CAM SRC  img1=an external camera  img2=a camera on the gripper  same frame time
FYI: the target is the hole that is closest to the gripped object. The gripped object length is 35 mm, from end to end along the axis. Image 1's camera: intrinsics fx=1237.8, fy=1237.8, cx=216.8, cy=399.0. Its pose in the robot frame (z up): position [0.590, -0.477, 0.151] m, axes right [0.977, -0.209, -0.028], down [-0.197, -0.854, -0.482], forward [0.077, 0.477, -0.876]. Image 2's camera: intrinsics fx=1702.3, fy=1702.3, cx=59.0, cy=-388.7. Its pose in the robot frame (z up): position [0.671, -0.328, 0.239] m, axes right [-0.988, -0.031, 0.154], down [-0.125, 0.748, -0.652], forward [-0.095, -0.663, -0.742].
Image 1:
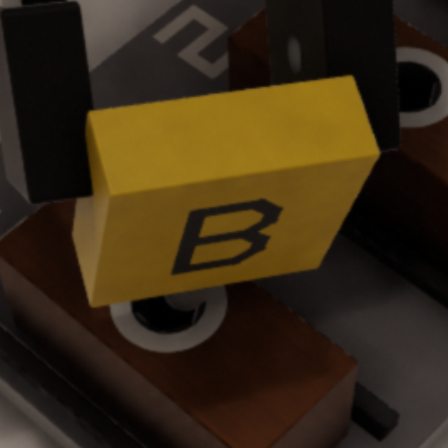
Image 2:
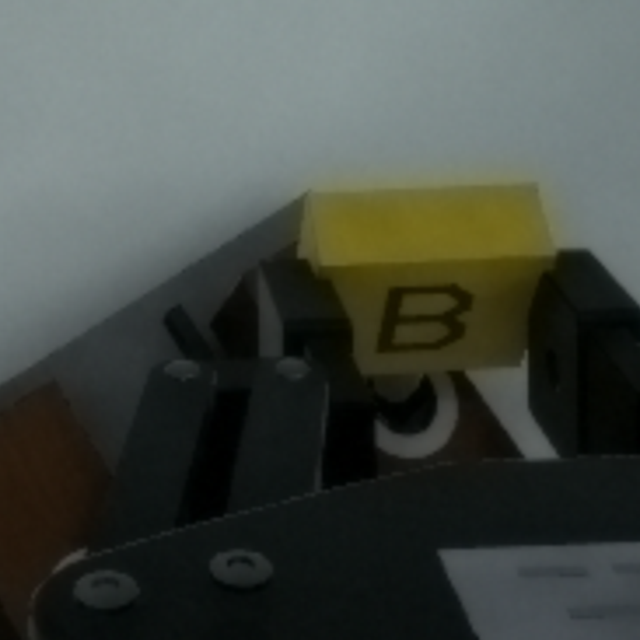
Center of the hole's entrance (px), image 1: [168, 301]
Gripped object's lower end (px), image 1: [182, 294]
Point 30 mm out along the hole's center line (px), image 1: [149, 133]
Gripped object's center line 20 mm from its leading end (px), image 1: [210, 212]
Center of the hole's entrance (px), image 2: [402, 396]
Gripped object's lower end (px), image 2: [392, 384]
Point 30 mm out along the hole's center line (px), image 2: [485, 312]
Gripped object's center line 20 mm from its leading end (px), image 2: [413, 296]
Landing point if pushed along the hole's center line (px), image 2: [387, 389]
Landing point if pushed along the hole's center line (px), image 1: [183, 303]

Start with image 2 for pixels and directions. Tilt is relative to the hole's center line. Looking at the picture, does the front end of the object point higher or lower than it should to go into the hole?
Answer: lower

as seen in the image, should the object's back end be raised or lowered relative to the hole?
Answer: it should be lowered.

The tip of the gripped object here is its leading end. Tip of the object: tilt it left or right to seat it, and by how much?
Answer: Left by 9°

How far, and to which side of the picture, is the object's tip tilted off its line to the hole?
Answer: 9° to the right

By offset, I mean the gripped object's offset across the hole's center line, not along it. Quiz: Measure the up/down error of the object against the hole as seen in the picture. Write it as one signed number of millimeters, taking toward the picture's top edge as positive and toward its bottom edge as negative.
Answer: +1 mm

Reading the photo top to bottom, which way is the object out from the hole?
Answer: Toward the top

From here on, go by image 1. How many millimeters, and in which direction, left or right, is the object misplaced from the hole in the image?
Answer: 2 mm, right

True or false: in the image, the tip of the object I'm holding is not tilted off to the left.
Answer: False

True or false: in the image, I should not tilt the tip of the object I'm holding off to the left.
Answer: True
